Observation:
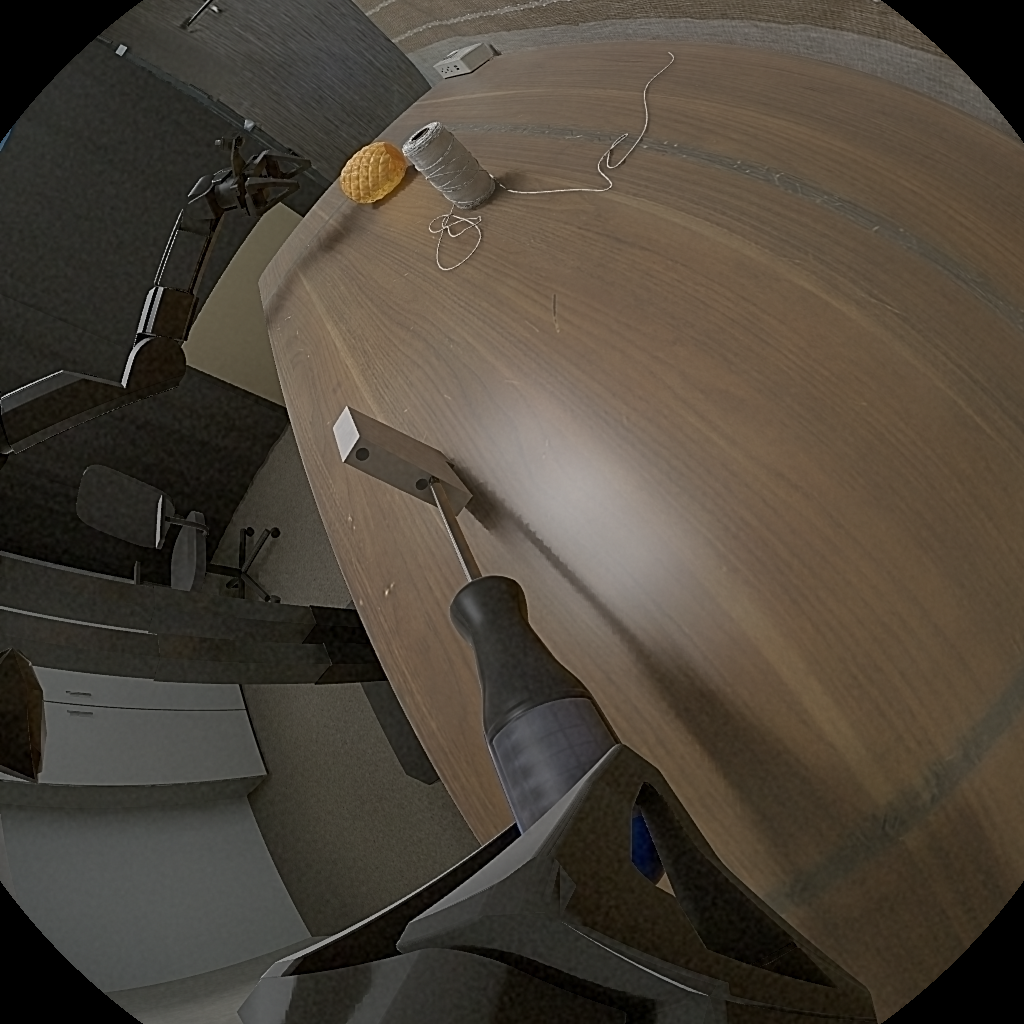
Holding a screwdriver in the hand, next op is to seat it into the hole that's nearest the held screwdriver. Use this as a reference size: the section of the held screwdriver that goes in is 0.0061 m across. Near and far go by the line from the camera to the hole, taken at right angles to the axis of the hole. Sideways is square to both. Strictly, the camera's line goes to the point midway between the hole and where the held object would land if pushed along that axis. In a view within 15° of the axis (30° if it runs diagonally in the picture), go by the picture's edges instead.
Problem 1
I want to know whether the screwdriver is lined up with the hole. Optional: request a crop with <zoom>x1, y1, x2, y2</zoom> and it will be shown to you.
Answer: <zoom>380, 410, 480, 510</zoom>
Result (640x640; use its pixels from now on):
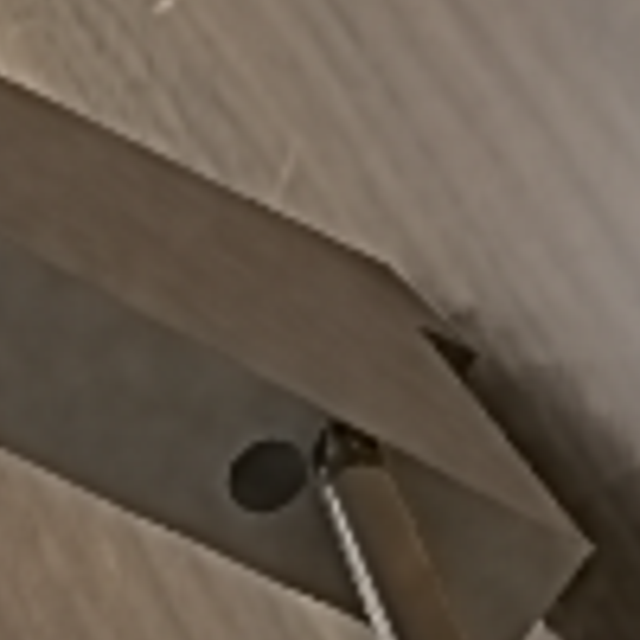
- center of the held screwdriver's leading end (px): (332, 425)
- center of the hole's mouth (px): (267, 476)
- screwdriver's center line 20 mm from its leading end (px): (374, 530)
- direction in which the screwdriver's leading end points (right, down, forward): [-0.33, -0.50, 0.80]
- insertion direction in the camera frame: [-0.45, -0.51, 0.73]
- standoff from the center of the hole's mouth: 0 mm
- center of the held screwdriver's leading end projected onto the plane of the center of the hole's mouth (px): (330, 423)
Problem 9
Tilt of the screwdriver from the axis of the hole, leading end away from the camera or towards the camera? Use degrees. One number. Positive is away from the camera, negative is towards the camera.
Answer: 6.0
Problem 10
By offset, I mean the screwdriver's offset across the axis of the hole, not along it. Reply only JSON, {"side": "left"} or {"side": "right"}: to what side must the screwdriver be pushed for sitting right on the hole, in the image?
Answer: {"side": "left"}
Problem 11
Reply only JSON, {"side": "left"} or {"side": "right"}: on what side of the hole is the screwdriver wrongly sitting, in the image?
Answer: {"side": "right"}
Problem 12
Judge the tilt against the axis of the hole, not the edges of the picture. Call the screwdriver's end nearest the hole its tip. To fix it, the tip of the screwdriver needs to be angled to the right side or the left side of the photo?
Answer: It needs to be angled to the left side.
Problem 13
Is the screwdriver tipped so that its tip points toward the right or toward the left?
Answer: Its tip points toward the right.
